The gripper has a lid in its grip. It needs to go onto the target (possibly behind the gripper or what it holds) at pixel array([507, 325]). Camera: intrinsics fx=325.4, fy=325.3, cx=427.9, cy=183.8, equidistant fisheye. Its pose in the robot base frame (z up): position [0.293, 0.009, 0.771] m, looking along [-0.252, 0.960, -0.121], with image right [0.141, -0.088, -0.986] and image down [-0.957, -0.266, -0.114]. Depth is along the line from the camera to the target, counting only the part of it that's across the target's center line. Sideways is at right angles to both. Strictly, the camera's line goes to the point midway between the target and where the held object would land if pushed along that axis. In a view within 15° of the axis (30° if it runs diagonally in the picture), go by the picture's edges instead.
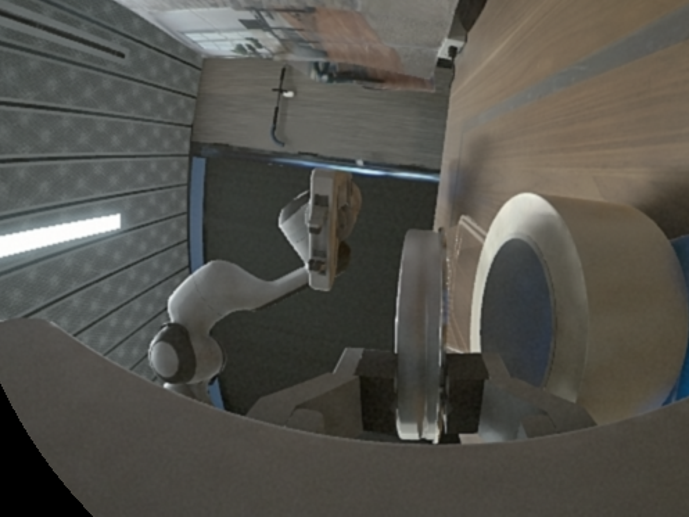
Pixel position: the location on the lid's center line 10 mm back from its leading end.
(414, 334)
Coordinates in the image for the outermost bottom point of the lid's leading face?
(436, 438)
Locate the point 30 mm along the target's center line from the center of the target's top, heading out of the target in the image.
(439, 324)
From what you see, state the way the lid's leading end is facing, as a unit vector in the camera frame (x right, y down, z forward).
[1.00, 0.04, 0.01]
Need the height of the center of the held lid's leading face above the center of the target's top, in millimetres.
30.7
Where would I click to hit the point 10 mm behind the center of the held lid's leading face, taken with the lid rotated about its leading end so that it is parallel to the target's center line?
(414, 334)
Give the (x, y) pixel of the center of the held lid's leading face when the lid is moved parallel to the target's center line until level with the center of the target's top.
(512, 335)
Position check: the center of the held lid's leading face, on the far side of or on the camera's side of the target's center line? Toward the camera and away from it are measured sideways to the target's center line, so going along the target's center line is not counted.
Camera's side
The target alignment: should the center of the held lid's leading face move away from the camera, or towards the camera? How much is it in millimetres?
6.0 mm away
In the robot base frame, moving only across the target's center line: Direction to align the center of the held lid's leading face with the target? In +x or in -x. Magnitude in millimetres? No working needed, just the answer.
0.4 mm -x
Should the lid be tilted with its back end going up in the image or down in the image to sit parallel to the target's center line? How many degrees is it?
1° up
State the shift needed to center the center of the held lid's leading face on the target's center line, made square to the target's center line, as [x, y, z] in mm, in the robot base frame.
[-0.4, 7.5, 0.0]
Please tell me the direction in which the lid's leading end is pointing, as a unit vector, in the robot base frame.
[0.10, -0.09, -0.99]
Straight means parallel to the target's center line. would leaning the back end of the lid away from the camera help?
no
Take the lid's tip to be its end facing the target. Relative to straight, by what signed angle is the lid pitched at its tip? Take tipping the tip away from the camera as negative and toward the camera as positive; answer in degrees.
+8°
